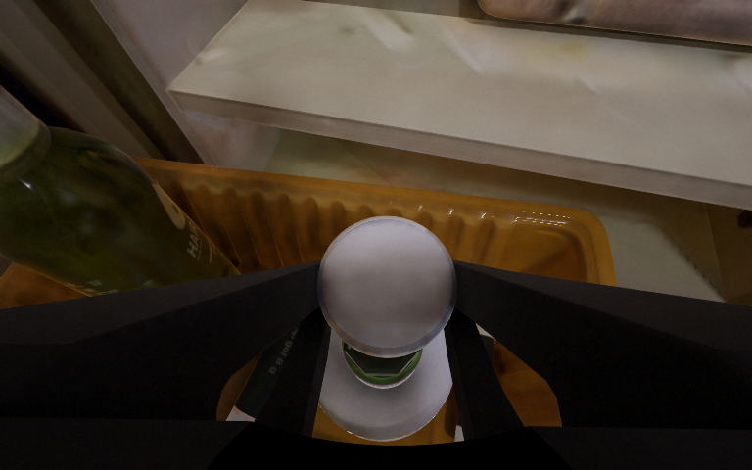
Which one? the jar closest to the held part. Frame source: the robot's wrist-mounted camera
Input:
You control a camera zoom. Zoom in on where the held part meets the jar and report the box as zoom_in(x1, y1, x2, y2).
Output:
zoom_in(300, 190, 530, 420)
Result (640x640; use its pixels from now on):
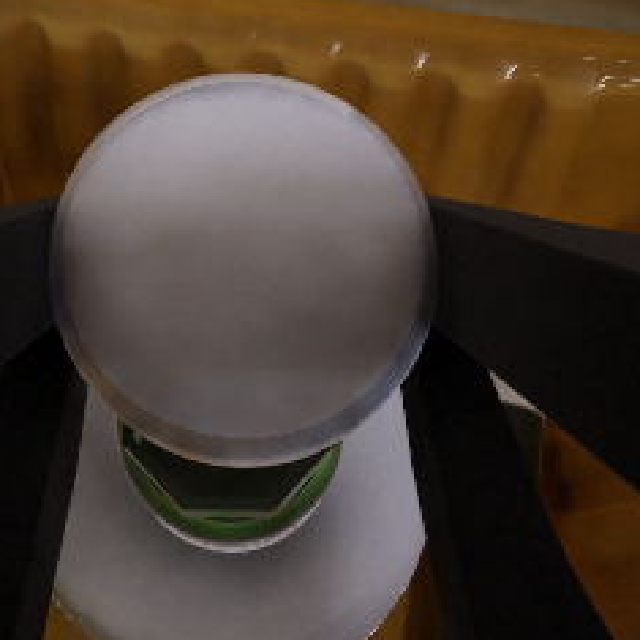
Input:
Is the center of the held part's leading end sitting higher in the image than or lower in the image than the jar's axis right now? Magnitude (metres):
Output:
higher, 0.0023 m
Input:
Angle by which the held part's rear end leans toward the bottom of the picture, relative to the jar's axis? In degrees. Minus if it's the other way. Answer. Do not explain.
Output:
7
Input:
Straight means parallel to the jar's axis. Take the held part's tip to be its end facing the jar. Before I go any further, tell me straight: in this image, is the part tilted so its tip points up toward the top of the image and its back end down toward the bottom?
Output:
Yes
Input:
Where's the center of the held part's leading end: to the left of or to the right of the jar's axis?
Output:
right
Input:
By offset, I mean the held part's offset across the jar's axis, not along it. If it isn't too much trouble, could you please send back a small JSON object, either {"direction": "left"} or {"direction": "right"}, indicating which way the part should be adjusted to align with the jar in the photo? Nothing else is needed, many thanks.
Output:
{"direction": "left"}
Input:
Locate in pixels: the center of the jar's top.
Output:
(228,399)
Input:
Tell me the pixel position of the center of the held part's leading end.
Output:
(241,275)
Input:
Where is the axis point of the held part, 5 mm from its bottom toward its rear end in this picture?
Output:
(241,260)
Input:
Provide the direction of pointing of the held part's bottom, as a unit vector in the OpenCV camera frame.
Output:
[0.03, 0.40, 0.92]
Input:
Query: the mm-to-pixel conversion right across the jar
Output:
8.4
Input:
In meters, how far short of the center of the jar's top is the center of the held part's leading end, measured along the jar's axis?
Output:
Unclear when looking along the axis: probably 0.0260 to 0.0390 m. A side view would help.
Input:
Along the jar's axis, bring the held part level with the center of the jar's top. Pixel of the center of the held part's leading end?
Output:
(244,380)
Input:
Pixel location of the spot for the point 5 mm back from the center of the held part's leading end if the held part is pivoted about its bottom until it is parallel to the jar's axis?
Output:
(241,253)
